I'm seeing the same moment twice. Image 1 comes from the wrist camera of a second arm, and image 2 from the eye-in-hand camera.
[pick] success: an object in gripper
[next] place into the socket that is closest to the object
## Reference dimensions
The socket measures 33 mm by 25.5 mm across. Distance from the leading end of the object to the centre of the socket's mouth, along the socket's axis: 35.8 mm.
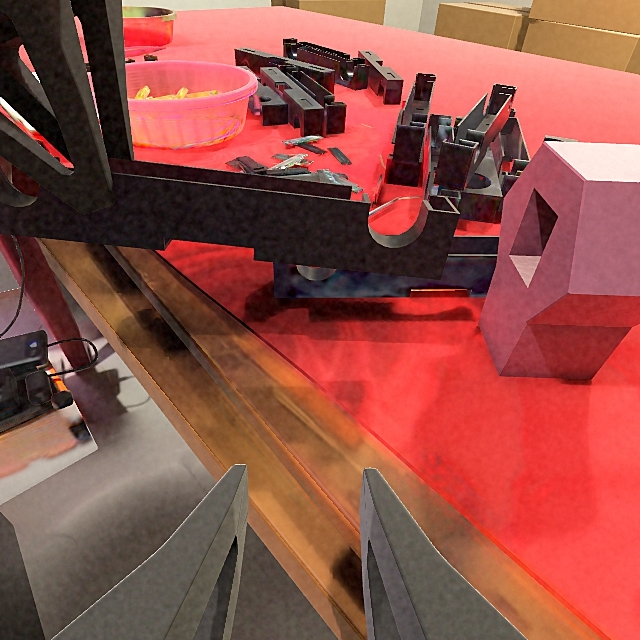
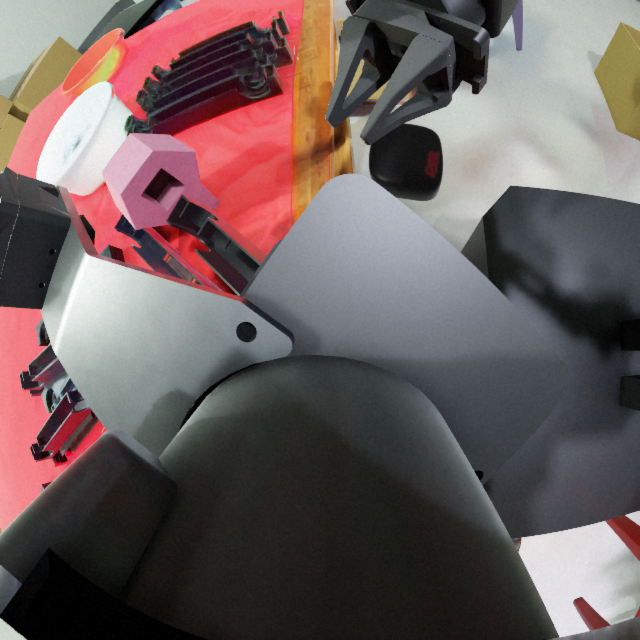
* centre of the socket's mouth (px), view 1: (530, 238)
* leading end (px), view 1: (443, 238)
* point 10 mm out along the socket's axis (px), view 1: (507, 237)
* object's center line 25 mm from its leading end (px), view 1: (385, 231)
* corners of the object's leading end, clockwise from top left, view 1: (446, 196), (460, 213), (440, 280), (429, 258)
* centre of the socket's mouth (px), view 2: (164, 190)
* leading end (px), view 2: (188, 213)
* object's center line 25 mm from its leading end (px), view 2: (205, 229)
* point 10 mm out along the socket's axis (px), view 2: (170, 195)
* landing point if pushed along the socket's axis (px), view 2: (165, 192)
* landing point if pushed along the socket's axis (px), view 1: (528, 241)
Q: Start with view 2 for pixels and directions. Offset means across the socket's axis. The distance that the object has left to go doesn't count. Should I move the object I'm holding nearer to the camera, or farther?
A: I should move it nearer.
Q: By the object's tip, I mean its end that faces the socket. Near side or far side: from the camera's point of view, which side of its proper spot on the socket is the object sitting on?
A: Far side
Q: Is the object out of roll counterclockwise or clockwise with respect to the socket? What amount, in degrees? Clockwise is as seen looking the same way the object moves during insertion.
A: 7.9 degrees counterclockwise
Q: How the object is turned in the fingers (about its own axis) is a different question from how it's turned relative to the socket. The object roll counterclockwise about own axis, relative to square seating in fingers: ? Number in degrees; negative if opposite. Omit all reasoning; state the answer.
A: +1.0
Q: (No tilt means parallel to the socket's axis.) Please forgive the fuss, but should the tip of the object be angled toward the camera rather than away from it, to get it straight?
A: Yes
